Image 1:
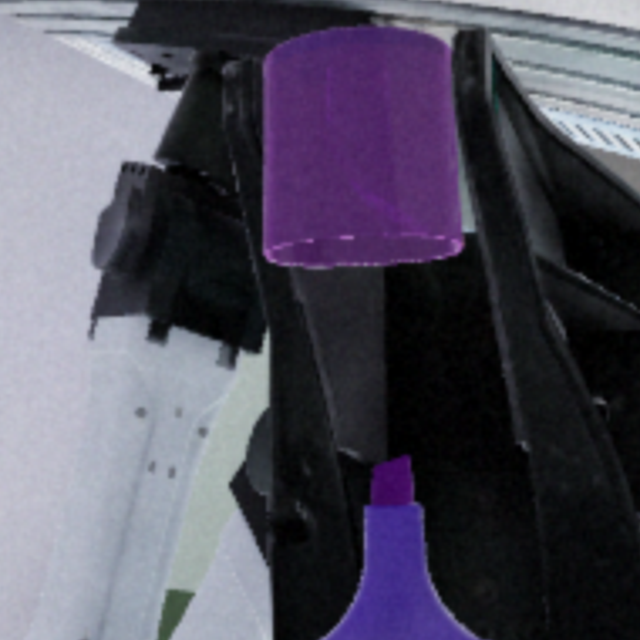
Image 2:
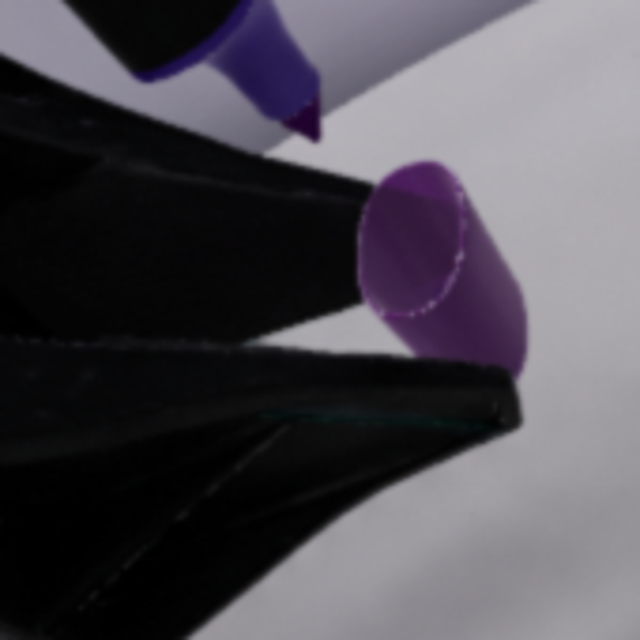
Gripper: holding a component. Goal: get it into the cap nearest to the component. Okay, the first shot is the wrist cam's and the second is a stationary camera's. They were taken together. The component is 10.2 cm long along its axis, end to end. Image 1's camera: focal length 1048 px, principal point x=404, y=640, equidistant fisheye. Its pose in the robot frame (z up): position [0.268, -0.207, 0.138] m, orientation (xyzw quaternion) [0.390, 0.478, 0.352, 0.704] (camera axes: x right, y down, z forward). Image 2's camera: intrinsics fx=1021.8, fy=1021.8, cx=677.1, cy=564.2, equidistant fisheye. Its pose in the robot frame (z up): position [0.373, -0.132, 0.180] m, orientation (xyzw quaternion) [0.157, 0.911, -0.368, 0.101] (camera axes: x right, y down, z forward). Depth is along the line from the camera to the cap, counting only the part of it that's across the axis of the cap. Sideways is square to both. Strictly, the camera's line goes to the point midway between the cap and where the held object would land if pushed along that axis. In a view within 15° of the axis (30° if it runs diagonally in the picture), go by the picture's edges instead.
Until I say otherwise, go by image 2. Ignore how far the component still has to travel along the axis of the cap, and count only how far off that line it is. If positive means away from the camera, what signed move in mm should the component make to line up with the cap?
+3 mm
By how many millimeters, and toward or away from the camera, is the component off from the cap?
3 mm toward the camera.
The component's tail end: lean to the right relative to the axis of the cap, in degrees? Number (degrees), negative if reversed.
-2
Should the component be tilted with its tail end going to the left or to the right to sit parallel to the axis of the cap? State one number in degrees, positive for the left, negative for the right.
-2
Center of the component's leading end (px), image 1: x=392, y=455
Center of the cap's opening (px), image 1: x=363, y=251
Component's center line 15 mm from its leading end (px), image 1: x=396, y=567
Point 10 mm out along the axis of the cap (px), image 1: x=365, y=322
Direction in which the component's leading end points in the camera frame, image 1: [-0.03, -0.99, -0.16]
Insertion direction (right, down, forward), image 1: [-0.03, -0.99, -0.12]
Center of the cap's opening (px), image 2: x=410, y=235
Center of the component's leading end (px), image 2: x=319, y=129
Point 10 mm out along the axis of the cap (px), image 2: x=381, y=194
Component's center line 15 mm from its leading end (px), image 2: x=253, y=48
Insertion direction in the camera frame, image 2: [0.17, 0.27, 0.95]
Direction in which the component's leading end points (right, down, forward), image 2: [0.21, 0.26, 0.94]
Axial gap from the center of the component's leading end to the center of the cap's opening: 28 mm
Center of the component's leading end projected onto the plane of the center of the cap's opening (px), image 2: x=411, y=253
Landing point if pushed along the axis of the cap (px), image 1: x=386, y=249
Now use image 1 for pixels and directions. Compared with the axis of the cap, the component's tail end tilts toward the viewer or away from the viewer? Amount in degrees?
Away, 2 deg
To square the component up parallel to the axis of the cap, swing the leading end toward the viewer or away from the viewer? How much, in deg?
Away, 2 deg
